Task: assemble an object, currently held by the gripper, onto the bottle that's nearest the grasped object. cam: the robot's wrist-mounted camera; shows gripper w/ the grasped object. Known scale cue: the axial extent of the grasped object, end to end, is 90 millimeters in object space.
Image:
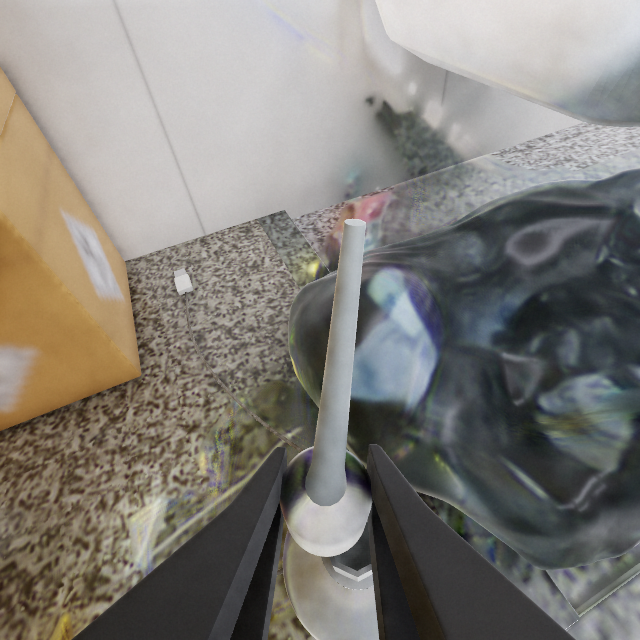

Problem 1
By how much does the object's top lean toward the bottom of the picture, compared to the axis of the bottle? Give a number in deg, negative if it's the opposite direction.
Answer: -1

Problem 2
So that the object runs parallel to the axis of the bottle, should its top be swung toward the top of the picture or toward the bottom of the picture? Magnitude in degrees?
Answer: 1° down

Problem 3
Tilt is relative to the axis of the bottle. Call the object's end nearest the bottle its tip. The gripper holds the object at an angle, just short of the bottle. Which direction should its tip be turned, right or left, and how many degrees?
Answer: Right, 4 degrees

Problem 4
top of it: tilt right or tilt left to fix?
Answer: left

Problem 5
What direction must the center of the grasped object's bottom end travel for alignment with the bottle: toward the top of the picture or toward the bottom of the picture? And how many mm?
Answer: 7 mm down

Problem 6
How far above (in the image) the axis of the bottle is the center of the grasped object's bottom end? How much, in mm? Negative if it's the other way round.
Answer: 7

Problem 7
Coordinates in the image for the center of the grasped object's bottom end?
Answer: (326, 508)

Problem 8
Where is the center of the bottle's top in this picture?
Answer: (355, 537)

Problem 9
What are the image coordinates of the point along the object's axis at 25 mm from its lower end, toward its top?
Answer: (325, 482)

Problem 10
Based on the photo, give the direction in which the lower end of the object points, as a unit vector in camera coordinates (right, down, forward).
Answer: [0.01, 0.66, 0.75]

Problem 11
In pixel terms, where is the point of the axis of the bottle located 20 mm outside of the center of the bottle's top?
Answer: (354, 522)

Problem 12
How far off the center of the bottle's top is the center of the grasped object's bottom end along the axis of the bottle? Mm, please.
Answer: Hard to tell from nearly end-on: probably 2 to 16 mm. A look from the side would help.

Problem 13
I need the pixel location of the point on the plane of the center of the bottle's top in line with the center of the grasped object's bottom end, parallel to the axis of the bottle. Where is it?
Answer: (327, 512)
